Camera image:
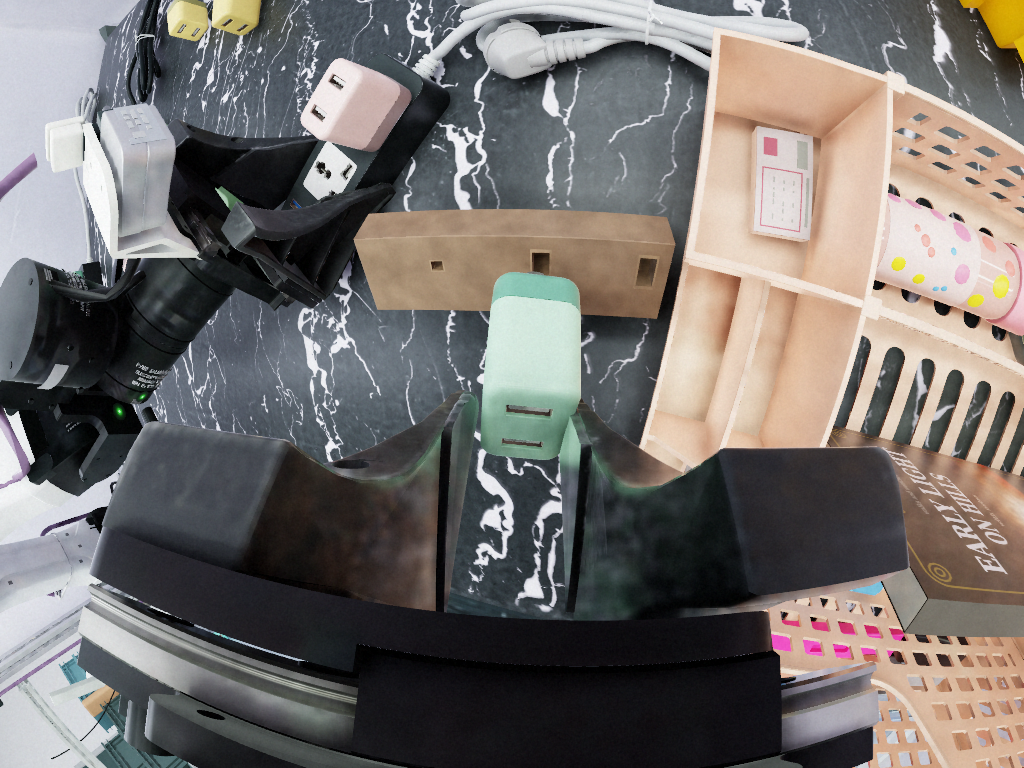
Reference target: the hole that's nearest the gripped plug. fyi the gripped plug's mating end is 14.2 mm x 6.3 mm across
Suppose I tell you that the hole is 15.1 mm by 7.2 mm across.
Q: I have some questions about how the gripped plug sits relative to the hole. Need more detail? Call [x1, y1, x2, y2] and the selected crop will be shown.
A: [400, 150, 670, 420]
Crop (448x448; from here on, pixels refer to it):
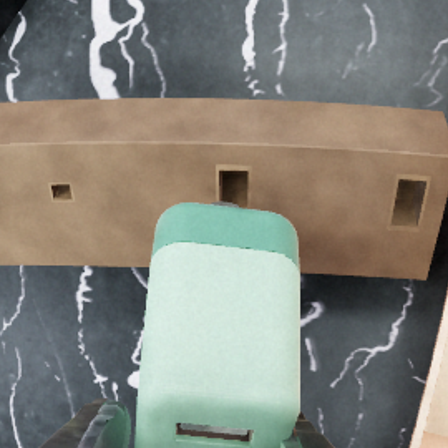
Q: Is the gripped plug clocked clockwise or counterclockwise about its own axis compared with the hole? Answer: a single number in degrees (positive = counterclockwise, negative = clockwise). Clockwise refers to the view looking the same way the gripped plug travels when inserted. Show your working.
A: Across its leading end, its midline runs from [207, 224] to [235, 227]
Matched to the hole, that would run from [207, 225] to [235, 225]
So it's rolled about 8° clockwise
Answer: -8
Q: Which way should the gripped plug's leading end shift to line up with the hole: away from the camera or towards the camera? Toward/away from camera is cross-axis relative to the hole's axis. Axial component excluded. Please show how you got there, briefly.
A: Leading end at [221, 225], hole at [233, 194]
Gap along the axis ≈ 22.2 mm
Pushed straight in, it lands at [226, 167]
Its miss has a component of 26.6 px towards the camera
Scale that way ≈ 3.18 px/mm
Offset = 26.6 / 3.18 = 8.4 mm
Answer: away
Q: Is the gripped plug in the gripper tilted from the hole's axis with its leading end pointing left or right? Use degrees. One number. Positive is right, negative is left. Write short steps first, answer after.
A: Leading end at [221, 225]
50 mm back along its center line: [211, 411]
If it were straight, that would be at [203, 410]
The difference has a component of 7.5 px right
At about 5.61 px/mm, that's 7.5 / 5.61 = 1.3 mm
Its tail end leans asin(1.3 / 50) = 1° that way, so its leading end points left
Answer: -1
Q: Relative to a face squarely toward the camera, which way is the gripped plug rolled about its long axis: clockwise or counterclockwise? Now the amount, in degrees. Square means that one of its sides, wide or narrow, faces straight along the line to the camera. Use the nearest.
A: clockwise, 5 degrees
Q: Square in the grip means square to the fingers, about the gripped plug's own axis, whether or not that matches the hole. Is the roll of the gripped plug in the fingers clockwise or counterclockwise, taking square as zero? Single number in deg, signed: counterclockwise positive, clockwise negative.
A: -6
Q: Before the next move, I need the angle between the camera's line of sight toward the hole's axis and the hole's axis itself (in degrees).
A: 38 degrees
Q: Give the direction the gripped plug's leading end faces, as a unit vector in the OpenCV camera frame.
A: [0.07, -0.80, 0.59]
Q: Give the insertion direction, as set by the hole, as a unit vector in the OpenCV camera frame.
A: [0.09, -0.80, 0.59]
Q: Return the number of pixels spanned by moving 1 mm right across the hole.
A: 4.0
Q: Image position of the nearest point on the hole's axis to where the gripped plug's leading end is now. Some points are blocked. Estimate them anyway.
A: [229, 253]
